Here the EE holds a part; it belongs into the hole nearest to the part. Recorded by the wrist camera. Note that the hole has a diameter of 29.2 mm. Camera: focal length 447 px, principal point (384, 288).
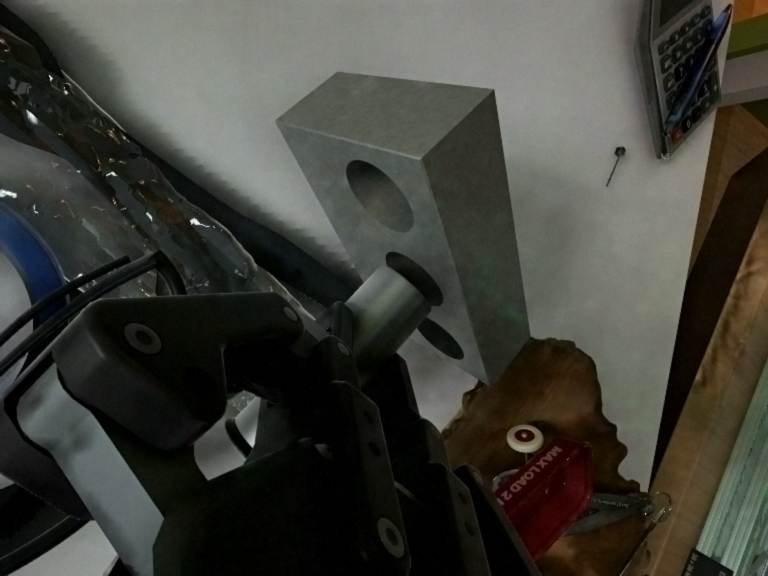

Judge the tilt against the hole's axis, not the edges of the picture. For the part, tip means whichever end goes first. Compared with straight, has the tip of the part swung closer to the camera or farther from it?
closer
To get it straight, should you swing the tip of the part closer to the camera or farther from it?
farther
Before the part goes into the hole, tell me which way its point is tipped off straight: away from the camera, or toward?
Toward
